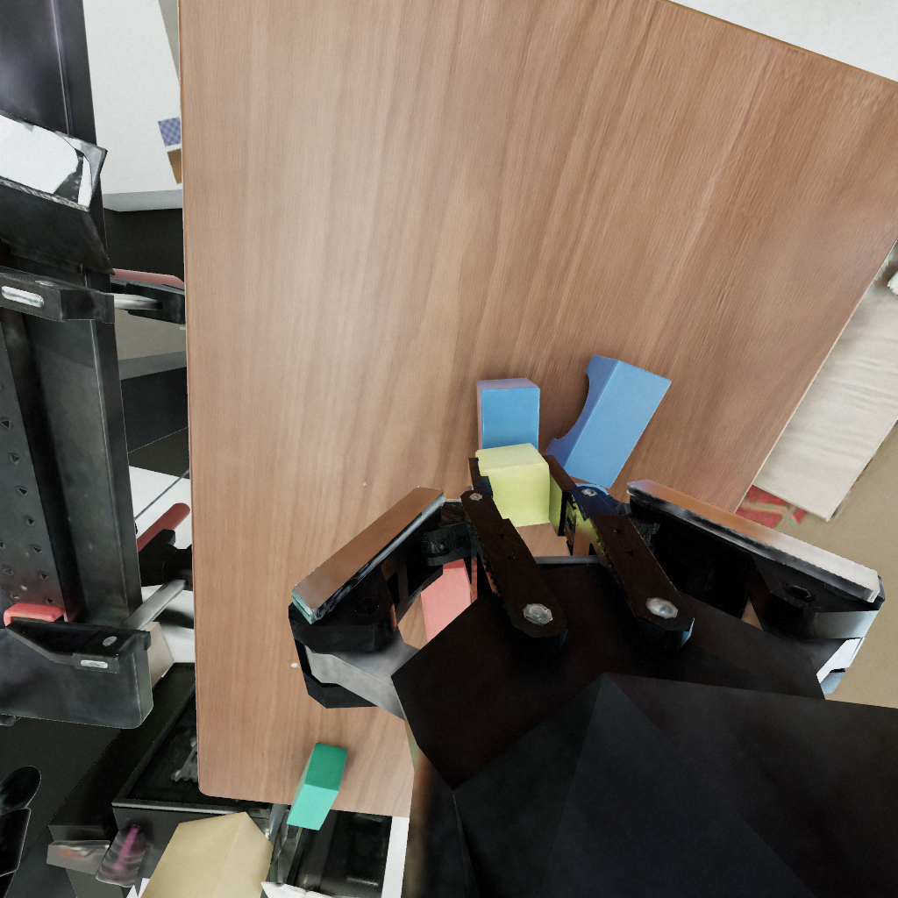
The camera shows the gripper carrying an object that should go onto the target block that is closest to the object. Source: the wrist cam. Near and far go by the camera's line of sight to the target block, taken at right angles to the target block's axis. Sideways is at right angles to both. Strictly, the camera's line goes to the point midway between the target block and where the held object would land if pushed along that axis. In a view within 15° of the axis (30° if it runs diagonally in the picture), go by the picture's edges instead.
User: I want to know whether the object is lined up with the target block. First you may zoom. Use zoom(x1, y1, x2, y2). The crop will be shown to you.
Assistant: zoom(340, 260, 640, 560)
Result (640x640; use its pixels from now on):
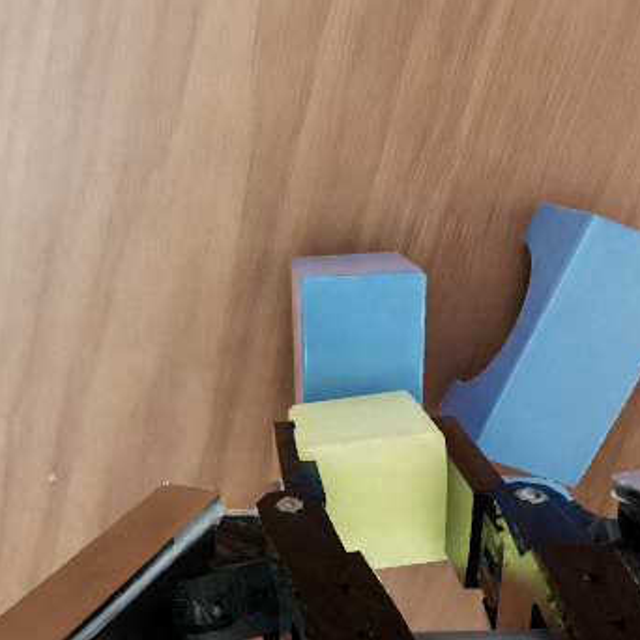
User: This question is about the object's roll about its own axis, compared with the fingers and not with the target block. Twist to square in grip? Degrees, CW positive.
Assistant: +7°
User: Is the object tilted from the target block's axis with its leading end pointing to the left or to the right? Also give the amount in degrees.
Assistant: left, 1 degree
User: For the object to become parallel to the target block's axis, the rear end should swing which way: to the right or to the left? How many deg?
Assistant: left, 1 degree
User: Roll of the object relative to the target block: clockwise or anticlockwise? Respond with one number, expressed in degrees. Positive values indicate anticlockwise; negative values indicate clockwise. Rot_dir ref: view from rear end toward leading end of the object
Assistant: +5
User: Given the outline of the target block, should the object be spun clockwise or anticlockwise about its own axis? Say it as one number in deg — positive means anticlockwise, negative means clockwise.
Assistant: -5
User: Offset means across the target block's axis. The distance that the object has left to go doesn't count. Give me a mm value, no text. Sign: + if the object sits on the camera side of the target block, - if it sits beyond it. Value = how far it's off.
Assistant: -11
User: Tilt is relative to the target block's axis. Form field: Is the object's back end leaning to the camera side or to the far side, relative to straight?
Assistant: The back end leans 3° to the camera side.
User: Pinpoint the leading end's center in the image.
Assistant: [354, 452]
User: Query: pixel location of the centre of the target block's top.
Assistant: [363, 401]
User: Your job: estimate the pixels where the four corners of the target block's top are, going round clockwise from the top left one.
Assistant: [299, 277], [428, 270], [419, 510], [305, 516]
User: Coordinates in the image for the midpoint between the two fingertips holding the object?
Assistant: [359, 457]
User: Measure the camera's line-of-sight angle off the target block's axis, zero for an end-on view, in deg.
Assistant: 23 degrees
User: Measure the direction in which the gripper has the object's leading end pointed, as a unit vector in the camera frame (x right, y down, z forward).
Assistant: [-0.01, -0.30, 0.95]
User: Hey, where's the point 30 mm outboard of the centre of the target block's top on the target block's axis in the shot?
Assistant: [390, 453]
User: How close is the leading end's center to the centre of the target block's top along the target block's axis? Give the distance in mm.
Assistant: 1 mm
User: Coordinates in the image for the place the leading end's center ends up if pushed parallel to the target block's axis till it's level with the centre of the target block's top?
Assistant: [353, 451]
